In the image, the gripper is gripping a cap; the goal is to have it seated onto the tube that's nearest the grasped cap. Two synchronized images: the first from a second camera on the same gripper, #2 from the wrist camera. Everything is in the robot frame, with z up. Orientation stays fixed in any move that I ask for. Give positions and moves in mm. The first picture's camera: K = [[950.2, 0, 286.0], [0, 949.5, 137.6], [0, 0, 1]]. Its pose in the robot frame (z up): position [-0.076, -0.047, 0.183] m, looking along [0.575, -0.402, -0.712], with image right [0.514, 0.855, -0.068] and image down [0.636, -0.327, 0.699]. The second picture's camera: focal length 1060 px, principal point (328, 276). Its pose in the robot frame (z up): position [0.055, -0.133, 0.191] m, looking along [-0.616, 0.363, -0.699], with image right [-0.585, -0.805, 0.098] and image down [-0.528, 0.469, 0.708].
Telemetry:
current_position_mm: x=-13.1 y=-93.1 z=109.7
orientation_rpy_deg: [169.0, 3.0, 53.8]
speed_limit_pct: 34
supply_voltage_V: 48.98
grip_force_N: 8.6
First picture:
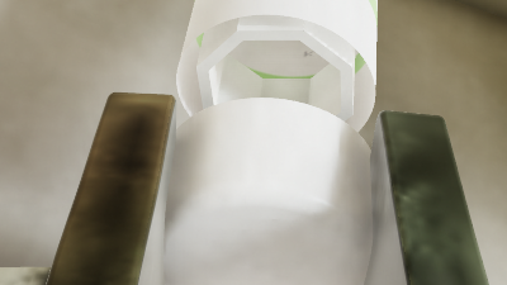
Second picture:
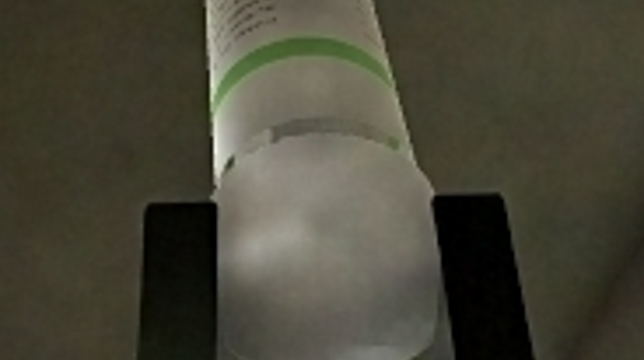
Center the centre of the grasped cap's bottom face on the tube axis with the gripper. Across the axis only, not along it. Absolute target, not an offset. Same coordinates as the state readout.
x=-16.9 y=-90.8 z=109.7
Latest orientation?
[169.0, 3.0, 53.8]
